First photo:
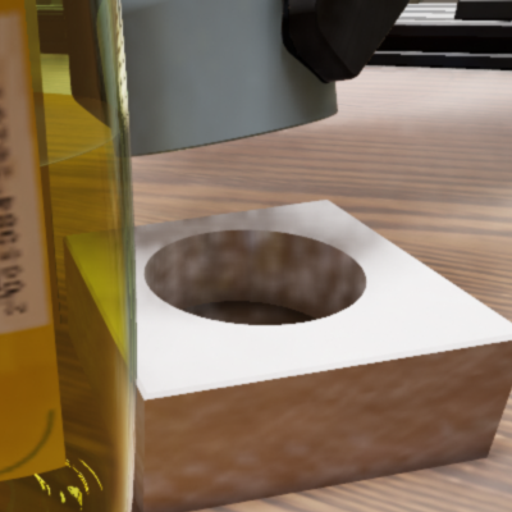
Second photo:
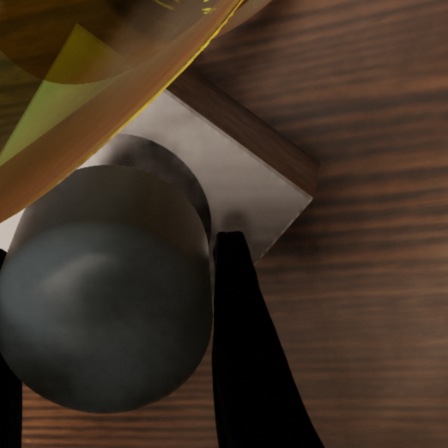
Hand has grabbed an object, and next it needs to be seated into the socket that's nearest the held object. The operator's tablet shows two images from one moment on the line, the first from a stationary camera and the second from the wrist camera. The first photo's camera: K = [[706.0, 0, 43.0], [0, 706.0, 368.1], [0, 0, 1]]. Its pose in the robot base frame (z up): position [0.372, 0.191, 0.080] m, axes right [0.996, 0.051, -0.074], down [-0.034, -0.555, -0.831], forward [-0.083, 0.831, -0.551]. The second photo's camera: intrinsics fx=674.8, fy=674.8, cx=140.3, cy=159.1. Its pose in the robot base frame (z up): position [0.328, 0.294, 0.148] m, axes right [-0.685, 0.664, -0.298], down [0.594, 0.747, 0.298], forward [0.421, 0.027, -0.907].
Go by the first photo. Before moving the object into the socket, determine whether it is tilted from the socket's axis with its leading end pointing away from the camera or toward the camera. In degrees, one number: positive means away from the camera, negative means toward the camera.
-12
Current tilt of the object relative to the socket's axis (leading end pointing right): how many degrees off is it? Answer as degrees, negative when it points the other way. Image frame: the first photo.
11
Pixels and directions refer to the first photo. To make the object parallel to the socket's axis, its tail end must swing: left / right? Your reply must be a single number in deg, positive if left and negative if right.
-11
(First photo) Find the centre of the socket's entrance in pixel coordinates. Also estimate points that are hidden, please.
(251,271)
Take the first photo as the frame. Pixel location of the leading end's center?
(221,134)
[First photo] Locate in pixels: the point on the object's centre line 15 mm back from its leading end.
(210,32)
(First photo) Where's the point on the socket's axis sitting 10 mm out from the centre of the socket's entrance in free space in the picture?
(256,217)
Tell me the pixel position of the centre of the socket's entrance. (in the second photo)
(125,218)
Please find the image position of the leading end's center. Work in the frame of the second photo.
(111,253)
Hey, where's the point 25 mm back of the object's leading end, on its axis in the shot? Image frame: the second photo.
(97,342)
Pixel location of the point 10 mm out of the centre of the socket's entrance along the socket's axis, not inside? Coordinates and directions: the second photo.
(108,237)
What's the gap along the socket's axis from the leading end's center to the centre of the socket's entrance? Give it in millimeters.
23.6 mm
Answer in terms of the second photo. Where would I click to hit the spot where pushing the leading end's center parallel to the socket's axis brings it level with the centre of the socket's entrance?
(149,205)
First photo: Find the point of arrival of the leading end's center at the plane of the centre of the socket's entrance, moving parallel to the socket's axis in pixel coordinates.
(212,270)
